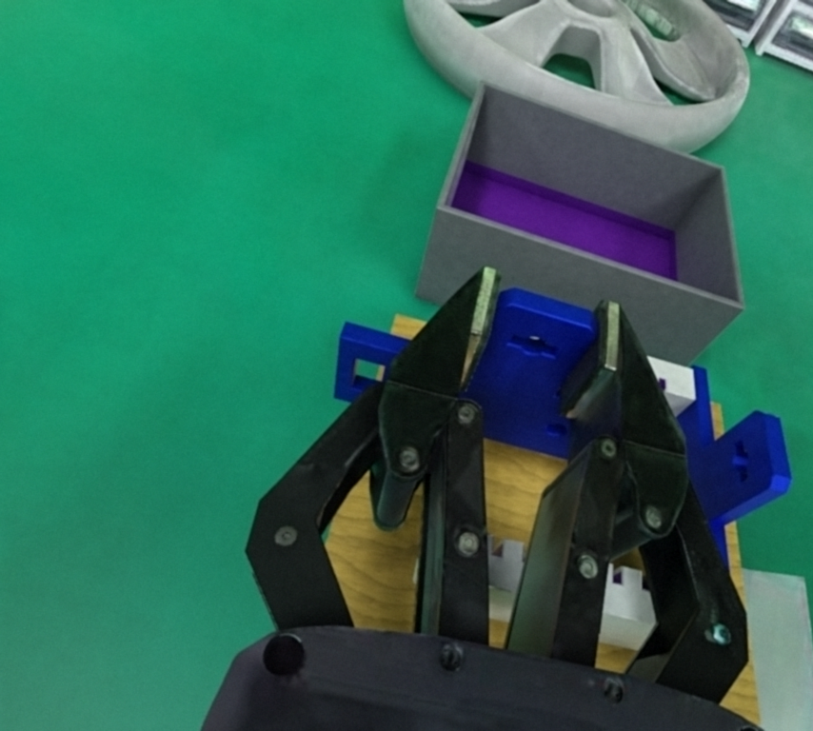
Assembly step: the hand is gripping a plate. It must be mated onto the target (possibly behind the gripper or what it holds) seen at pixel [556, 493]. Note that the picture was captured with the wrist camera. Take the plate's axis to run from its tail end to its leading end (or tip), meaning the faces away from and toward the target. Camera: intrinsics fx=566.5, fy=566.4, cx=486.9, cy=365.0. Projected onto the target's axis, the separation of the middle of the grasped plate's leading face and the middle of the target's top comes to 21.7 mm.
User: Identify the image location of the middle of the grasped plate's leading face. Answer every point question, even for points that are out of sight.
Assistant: (482, 430)
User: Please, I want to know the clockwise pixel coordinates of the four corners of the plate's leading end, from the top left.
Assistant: (338, 383), (619, 458), (619, 474), (333, 398)
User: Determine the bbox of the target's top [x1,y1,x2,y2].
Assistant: [295, 312, 763, 726]
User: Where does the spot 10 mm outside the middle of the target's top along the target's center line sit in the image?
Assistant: (566, 483)
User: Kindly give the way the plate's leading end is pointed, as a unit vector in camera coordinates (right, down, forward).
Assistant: [-0.27, 0.55, 0.79]
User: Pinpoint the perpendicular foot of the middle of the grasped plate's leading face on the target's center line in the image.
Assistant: (578, 470)
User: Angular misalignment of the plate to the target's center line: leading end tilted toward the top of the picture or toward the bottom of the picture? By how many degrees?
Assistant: 0°
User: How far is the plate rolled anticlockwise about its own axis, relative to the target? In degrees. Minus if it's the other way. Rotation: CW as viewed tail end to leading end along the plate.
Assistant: 0
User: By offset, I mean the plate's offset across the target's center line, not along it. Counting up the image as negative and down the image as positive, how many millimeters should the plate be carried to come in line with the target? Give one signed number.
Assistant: +10.6 mm
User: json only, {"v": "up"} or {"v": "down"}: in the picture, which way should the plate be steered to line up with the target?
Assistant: {"v": "down"}
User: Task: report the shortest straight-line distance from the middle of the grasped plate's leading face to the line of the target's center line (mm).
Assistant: 35.5 mm
